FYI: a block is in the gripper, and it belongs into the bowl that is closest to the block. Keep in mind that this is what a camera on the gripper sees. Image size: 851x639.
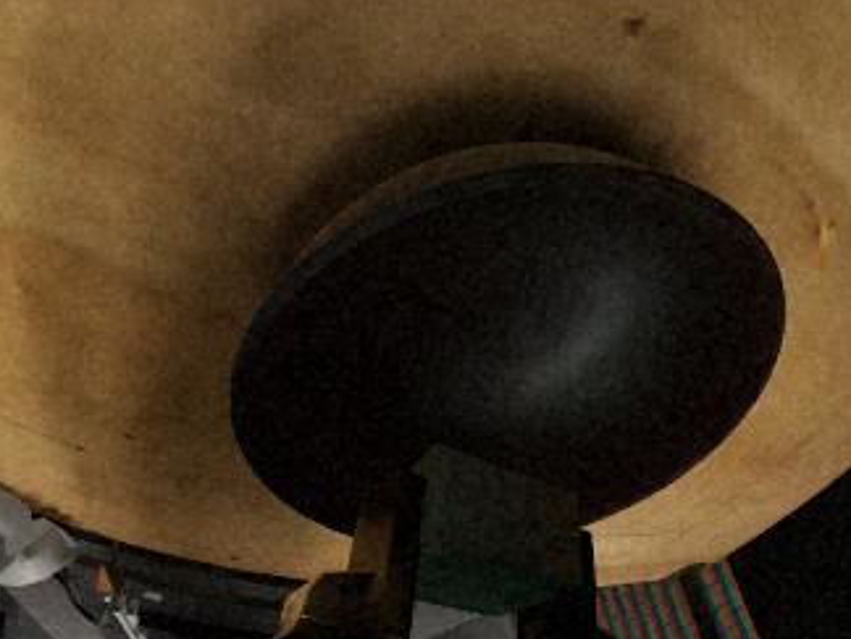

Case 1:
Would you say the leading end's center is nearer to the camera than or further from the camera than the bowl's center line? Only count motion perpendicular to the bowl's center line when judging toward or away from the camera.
Nearer

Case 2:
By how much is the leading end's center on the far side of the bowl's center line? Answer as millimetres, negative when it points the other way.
-8.4

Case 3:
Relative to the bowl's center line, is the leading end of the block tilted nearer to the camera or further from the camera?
Further

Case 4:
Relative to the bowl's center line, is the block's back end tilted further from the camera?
No

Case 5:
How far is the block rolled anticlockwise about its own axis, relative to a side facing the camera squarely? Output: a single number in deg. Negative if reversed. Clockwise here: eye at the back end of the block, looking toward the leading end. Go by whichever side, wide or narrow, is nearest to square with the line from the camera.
-27

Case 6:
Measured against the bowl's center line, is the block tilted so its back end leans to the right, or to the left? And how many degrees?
Left, 14 deg

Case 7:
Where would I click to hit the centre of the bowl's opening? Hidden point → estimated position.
x=531, y=439

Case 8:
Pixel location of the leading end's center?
x=473, y=496

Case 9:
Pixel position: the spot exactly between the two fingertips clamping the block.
x=479, y=510

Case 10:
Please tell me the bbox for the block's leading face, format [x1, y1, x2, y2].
[377, 439, 580, 537]

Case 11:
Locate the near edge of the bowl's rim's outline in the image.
x=496, y=189

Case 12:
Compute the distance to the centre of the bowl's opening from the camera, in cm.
14.6 cm

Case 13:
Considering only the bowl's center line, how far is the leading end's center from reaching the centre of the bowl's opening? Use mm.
18.4 mm

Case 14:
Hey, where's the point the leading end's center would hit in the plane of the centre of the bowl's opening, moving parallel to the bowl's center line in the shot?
x=462, y=439

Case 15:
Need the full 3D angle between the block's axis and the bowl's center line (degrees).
14 deg

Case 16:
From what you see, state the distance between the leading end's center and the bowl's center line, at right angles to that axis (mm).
20.8 mm
